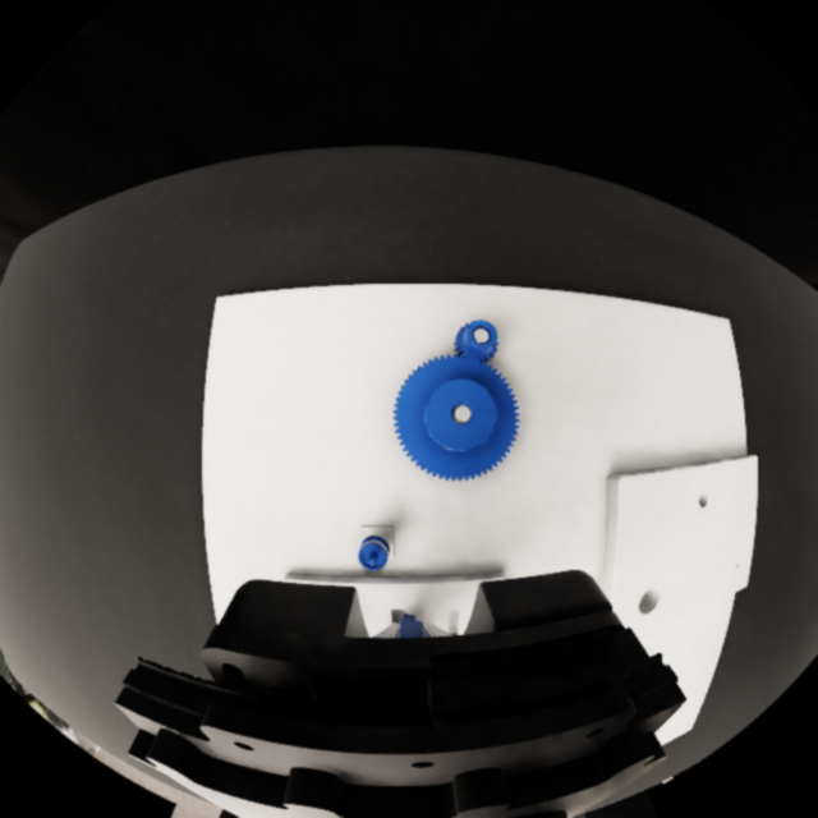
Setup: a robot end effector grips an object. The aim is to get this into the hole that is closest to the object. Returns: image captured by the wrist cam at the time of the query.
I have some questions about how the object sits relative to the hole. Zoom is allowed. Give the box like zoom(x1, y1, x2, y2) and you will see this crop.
zoom(360, 560, 490, 690)
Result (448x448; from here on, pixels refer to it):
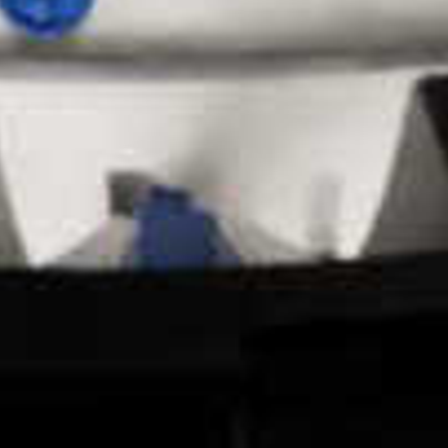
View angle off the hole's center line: 28°
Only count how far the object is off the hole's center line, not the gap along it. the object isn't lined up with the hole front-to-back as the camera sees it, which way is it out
back, away from the camera
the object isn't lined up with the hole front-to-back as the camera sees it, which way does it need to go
forward, toward the camera
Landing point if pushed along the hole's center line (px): (163, 231)
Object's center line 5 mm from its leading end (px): (163, 248)
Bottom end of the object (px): (163, 232)
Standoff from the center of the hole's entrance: 0.5 mm
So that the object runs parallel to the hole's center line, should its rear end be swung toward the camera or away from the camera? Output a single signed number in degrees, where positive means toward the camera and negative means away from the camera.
1
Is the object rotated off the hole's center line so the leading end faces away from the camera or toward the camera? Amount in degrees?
Toward, 1°
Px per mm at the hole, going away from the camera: 5.5
